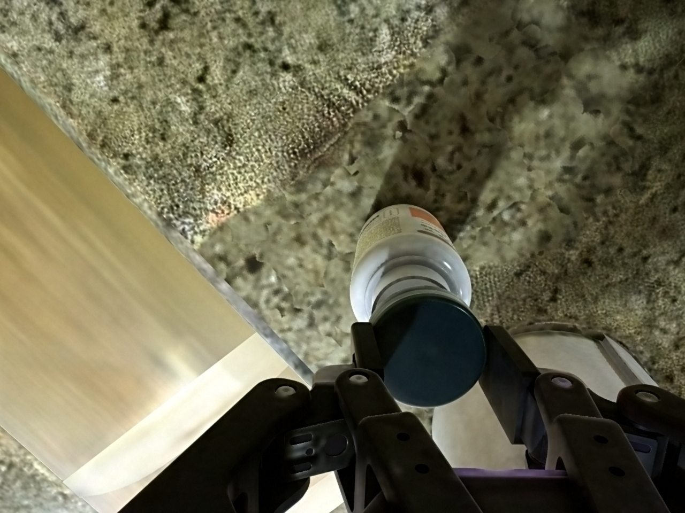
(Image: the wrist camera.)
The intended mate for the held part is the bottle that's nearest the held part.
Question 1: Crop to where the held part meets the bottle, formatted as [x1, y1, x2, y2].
[320, 240, 500, 420]
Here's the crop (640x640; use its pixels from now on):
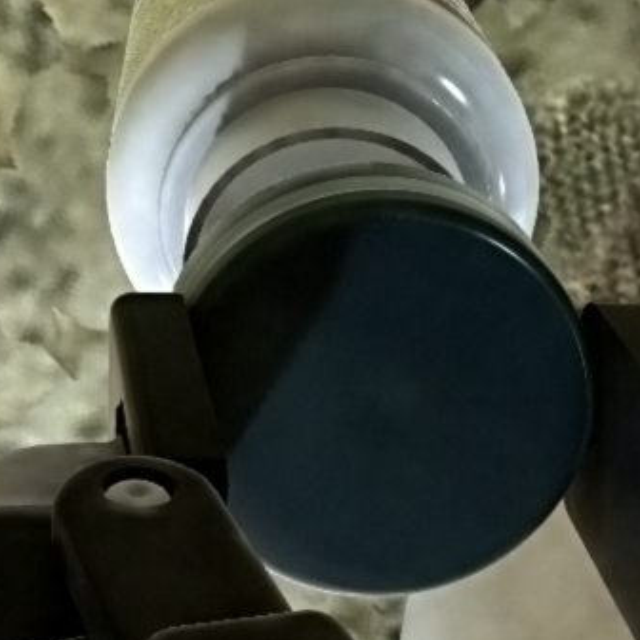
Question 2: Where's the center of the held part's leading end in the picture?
[360, 352]
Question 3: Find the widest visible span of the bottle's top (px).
308 px
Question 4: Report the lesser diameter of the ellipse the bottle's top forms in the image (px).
280 px
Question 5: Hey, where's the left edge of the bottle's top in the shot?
[184, 296]
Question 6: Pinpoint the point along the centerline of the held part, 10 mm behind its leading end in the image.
[376, 394]
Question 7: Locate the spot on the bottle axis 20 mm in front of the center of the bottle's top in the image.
[349, 354]
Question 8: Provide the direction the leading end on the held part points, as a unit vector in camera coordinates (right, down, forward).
[0.01, -0.23, 0.97]
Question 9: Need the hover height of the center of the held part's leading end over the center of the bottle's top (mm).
8.9 mm
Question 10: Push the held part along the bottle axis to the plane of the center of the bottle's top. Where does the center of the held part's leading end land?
[353, 315]
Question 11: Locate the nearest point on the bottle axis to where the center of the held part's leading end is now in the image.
[340, 306]
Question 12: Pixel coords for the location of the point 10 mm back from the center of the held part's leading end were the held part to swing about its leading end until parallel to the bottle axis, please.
[369, 398]
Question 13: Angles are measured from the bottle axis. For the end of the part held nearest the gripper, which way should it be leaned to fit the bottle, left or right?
left
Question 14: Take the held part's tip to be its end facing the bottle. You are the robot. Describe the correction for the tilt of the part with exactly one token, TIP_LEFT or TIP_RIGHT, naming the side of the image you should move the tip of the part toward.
TIP_RIGHT
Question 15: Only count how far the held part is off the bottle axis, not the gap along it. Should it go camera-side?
Yes.
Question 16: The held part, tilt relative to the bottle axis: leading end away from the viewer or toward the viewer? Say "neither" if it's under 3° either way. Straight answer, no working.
neither
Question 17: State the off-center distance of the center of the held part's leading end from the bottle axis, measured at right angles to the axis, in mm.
5.4 mm
